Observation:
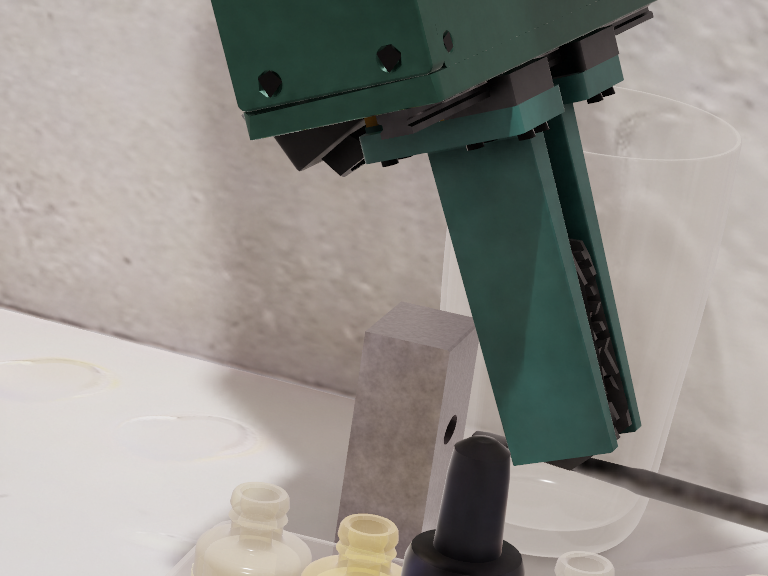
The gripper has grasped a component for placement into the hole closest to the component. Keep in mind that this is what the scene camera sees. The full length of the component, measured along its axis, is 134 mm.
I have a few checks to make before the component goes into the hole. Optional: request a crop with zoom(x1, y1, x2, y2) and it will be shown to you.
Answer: zoom(410, 390, 520, 500)
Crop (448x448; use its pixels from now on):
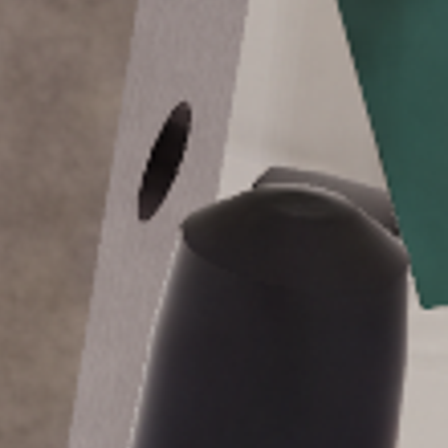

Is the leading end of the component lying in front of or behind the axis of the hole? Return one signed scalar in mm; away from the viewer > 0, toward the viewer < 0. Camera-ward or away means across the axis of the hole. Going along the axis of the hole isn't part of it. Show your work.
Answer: Leading end at (264, 177), hole at (164, 161)
Gap along the axis ≈ 6.8 mm
Pushed straight in, it lands at (149, 150)
Its miss has a component of 17.4 px toward the viewer
Scale that way ≈ 3.7 px/mm
Offset = 17.4 / 3.7 = 4.7 mm
Final answer: -4.7

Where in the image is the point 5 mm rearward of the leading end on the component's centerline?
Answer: (345, 201)

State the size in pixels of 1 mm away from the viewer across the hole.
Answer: 3.7

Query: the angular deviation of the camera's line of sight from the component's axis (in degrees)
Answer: 72

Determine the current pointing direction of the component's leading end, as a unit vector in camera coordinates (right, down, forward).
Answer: [-0.90, -0.25, 0.35]

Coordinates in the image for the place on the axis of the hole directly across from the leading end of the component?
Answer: (278, 188)
